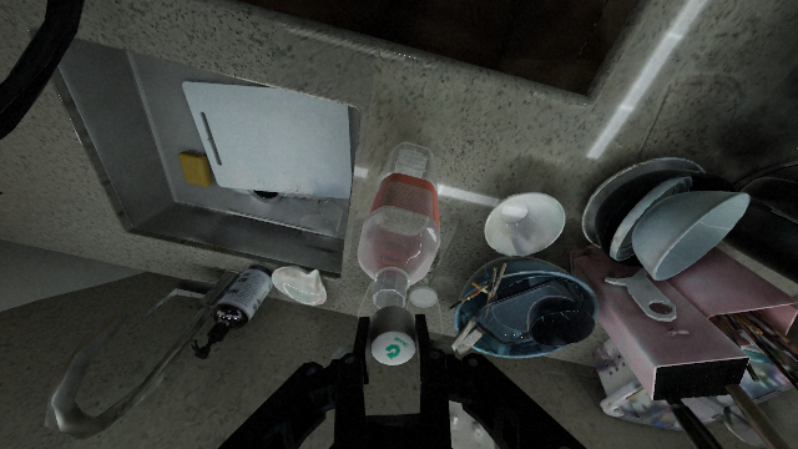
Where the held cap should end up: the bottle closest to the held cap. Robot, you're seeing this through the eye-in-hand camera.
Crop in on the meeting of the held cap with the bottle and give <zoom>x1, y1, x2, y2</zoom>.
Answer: <zoom>310, 260, 440, 390</zoom>
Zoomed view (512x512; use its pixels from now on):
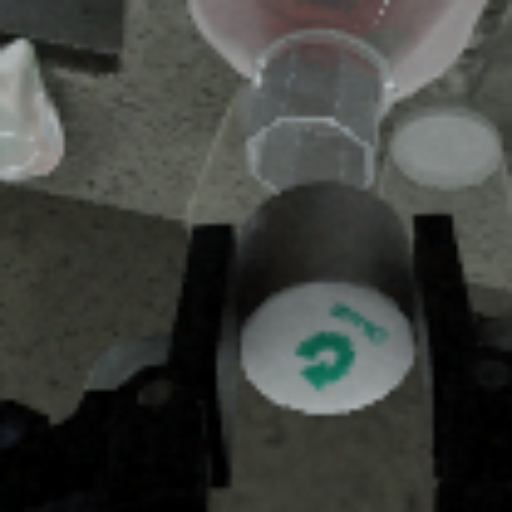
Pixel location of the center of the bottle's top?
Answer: (310, 161)
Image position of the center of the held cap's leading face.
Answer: (323, 252)
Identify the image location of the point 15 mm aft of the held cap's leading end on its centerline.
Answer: (324, 312)
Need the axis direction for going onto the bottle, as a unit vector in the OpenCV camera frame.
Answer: [0.09, -0.55, 0.83]
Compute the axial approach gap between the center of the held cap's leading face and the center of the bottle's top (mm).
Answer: 22
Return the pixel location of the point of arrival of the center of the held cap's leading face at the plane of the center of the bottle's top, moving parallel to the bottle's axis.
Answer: (335, 161)
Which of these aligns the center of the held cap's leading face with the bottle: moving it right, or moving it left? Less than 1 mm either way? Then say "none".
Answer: Left
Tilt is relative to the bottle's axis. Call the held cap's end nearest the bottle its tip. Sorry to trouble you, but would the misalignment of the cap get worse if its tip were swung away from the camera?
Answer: Yes
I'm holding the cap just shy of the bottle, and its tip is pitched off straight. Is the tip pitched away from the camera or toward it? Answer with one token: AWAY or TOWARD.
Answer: AWAY
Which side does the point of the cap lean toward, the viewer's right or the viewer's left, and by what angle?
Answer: The viewer's left, 6°
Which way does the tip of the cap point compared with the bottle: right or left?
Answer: Left
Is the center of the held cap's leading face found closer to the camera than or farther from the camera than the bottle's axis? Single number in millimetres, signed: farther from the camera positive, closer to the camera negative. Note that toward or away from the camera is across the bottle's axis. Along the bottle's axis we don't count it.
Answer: -1
